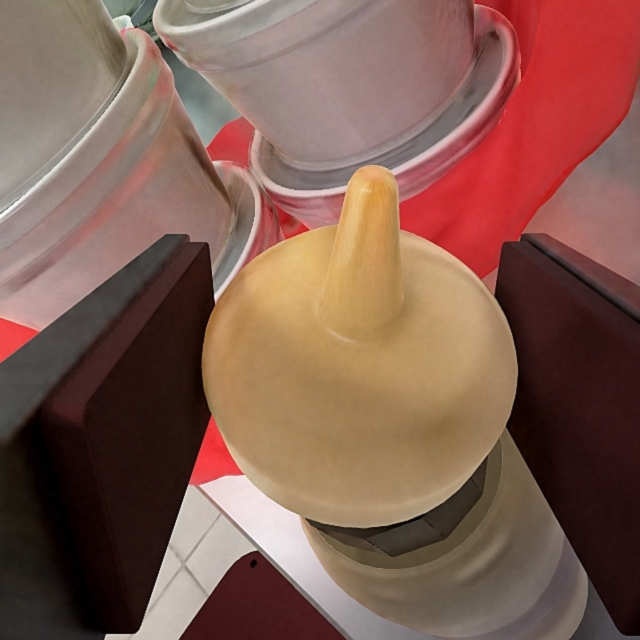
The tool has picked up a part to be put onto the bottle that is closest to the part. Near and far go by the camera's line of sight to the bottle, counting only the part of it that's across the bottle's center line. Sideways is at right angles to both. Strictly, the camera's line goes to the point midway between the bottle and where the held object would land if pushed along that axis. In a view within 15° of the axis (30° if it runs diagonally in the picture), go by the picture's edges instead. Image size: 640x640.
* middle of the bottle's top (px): (364, 424)
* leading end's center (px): (353, 385)
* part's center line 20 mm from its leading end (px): (360, 312)
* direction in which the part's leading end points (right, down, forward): [0.01, 0.55, 0.83]
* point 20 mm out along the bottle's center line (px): (310, 369)
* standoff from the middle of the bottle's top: 1.1 cm
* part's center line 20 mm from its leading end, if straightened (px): (290, 313)
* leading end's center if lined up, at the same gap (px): (336, 396)
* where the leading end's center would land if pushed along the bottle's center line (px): (380, 414)

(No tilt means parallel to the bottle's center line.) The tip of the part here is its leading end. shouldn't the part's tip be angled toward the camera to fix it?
yes

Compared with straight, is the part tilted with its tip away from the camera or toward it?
It's tilted with its tip away from the camera.
